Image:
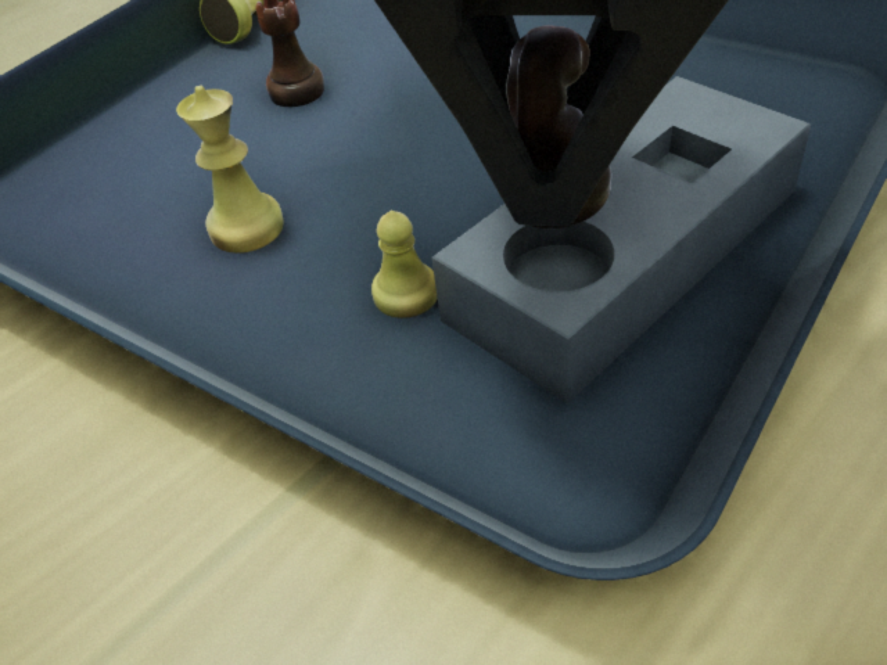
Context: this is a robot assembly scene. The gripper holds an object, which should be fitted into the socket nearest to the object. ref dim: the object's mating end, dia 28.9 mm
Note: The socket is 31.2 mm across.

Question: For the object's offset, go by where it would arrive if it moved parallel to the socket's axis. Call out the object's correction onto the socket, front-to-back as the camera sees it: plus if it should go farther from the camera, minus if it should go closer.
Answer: -2.9 mm

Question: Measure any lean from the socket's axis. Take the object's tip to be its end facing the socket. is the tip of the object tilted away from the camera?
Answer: yes

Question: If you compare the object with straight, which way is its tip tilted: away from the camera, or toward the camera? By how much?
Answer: Away from the camera, 5 degrees

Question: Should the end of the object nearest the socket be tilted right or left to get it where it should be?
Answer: left

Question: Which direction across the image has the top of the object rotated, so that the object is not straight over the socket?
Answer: Left
